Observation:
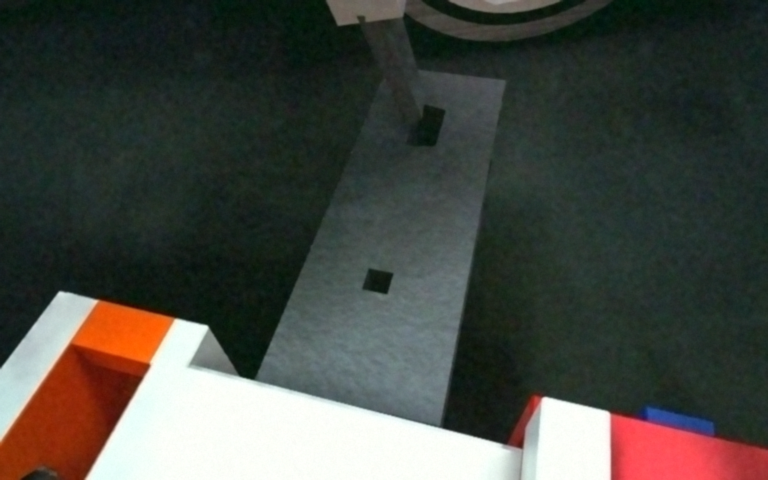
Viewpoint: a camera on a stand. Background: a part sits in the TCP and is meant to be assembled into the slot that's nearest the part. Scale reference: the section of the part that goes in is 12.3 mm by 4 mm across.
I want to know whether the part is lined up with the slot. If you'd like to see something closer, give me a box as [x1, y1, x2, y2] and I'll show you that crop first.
[330, 0, 530, 200]
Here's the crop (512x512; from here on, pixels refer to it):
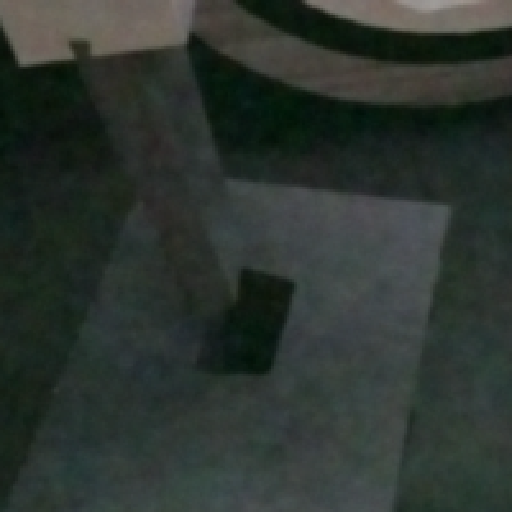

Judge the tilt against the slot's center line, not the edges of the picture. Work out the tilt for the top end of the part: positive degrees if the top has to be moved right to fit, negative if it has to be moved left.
+14°

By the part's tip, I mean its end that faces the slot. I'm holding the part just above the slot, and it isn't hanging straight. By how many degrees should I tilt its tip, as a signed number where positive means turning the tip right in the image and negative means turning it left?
-14°

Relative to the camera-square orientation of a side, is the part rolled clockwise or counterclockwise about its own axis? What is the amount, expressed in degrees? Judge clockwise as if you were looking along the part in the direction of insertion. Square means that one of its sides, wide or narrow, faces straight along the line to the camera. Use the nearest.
Clockwise, 22 deg

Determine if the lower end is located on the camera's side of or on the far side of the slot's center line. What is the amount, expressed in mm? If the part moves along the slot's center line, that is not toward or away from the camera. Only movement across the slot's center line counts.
Far side, 0.3 mm

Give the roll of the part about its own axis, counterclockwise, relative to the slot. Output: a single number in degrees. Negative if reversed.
+5

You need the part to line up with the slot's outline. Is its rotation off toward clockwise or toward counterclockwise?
It's off toward counterclockwise.

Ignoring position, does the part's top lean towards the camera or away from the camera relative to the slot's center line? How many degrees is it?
Towards, 13 deg

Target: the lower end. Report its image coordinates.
(220, 281)

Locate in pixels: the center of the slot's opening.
(247, 321)

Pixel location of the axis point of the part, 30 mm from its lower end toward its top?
(123, 12)

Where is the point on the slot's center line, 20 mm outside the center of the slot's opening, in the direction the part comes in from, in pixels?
(256, 123)

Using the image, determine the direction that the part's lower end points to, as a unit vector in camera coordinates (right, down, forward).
[0.28, 0.41, 0.87]

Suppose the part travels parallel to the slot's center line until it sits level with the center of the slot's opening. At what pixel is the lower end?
(219, 318)

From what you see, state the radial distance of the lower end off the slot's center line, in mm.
2.6 mm
